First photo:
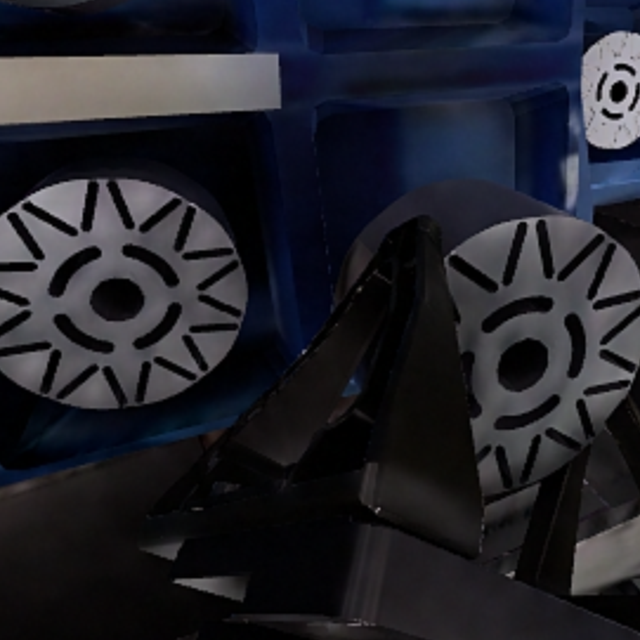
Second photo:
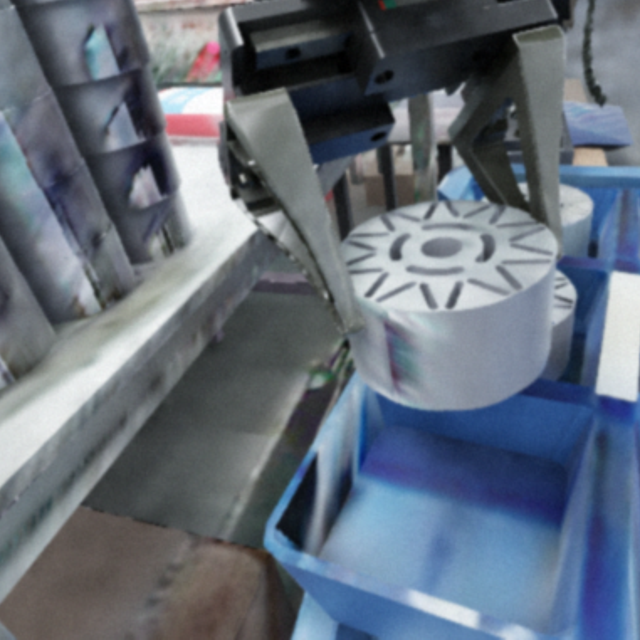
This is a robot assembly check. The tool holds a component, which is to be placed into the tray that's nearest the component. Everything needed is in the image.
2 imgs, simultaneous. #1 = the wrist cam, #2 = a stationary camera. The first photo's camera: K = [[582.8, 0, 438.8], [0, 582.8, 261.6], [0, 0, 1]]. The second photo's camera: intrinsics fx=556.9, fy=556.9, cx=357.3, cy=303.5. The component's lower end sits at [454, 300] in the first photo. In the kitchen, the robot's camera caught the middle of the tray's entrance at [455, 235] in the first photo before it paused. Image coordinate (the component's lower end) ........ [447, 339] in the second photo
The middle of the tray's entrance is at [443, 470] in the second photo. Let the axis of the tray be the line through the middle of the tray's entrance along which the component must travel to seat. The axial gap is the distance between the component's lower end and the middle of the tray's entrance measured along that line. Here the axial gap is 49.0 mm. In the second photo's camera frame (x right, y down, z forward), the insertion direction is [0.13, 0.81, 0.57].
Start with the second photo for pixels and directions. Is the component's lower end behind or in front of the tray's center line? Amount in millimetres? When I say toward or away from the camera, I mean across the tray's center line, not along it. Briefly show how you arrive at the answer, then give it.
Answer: The second photo: leading end at [447, 339], tray at [443, 470]
The first photo: leading end at [454, 300], tray at [455, 235]
Let g be the gap along the axis, d the offset away from the second photo's camera, and s the offset to the right in the second photo
s ≈ 4.1 mm
In the second photo it looks 47.8 mm out along the axis: 0.62 g + 0.79 d - 0.01 s = 47.8
In the first photo it looks 10.5 mm out along the axis: 0.49 g - 0.48 d - 0.73 s = 10.5
Solving: g = 49.1 mm, d = 22.0 mm
Answer: behind, 22.0 mm
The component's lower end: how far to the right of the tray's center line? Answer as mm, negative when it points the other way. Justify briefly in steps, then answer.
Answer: Leading end at [447, 339], tray at [443, 470]
Gap along the axis ≈ 49.0 mm
Pushed straight in, it lands at [451, 427]
Its miss has a component of 10.0 px to the right
Scale that way ≈ 2.42 px/mm
Offset = 10.0 / 2.42 = 4.1 mm
Answer: 4.1
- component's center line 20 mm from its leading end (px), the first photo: [484, 329]
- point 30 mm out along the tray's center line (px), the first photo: [491, 259]
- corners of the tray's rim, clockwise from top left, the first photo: [307, 100], [570, 79], [562, 332], [342, 388]
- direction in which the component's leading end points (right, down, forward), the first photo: [-0.39, -0.33, 0.86]
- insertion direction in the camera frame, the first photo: [-0.39, -0.31, 0.87]
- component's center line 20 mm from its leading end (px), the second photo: [444, 296]
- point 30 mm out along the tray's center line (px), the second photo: [440, 418]
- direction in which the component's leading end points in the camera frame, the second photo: [0.14, 0.81, 0.56]
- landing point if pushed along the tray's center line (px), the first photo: [400, 252]
